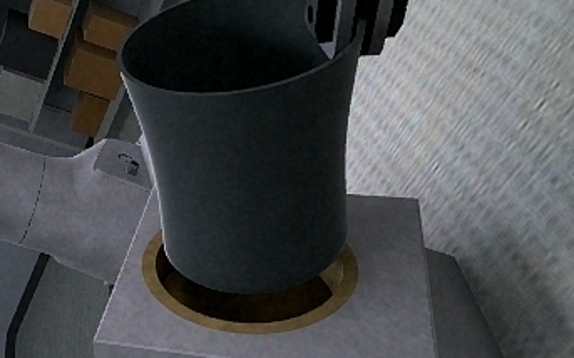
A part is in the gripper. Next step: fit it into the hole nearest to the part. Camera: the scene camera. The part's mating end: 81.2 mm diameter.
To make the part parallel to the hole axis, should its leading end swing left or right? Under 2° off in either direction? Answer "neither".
Left
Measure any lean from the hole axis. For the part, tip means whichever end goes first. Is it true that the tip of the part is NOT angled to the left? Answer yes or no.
yes
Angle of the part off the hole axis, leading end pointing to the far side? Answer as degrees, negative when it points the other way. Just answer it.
4.2
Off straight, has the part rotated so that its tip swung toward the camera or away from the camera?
Away from the camera
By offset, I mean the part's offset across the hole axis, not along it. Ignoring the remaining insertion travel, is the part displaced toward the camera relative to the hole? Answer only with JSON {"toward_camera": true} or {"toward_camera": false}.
{"toward_camera": false}
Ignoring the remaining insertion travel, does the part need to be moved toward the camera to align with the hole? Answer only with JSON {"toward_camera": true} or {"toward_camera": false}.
{"toward_camera": true}
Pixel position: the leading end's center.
[253, 234]
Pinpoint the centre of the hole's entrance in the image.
[246, 261]
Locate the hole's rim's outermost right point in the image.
[342, 266]
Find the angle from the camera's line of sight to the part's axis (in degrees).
50.5°
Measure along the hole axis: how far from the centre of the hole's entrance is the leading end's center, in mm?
8.1 mm
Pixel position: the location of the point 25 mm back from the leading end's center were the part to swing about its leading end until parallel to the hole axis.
[255, 187]
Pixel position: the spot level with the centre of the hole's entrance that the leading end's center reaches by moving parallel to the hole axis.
[252, 248]
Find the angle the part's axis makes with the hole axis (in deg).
7.6°
